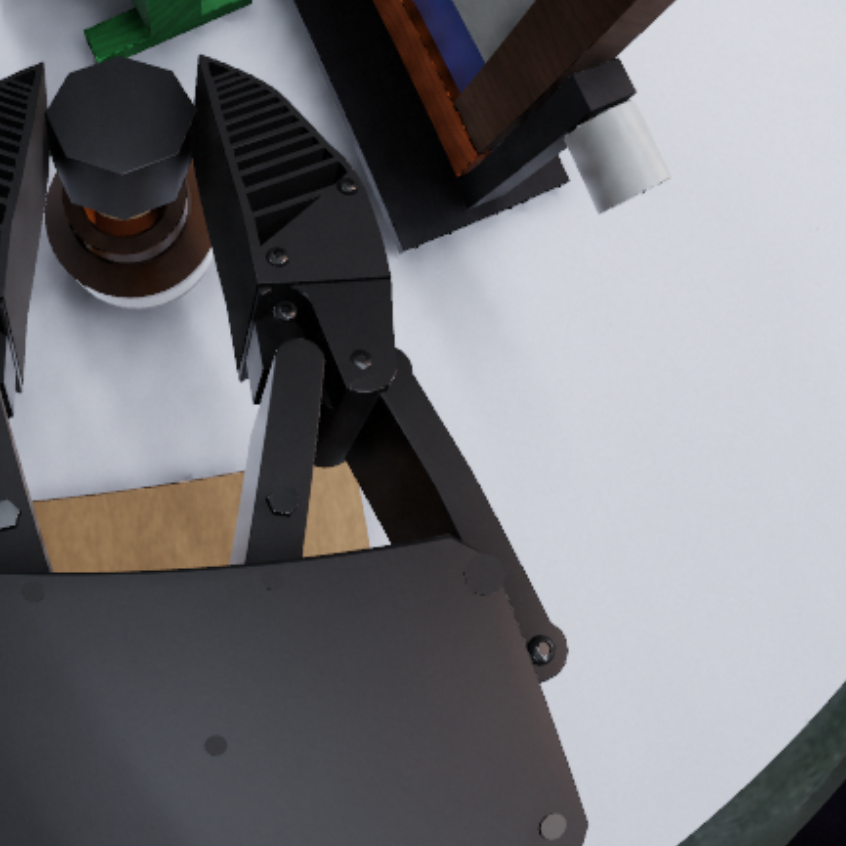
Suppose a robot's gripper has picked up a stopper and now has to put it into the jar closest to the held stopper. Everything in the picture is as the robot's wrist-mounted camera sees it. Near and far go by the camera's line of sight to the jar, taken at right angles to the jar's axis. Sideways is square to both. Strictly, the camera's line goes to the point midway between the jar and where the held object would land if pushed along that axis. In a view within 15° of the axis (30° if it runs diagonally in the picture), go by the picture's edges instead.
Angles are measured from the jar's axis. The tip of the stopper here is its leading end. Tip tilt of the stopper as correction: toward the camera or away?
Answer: As correction, the tip should be tilted 14° away from the camera.
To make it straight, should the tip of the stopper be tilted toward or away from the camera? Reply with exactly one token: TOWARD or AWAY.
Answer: AWAY
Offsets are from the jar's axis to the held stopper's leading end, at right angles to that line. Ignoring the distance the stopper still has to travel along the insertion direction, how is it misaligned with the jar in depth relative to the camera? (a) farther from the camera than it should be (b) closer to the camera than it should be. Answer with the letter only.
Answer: b
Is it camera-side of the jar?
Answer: Yes.
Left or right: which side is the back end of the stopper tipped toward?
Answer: Right
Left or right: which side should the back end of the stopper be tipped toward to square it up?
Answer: Left
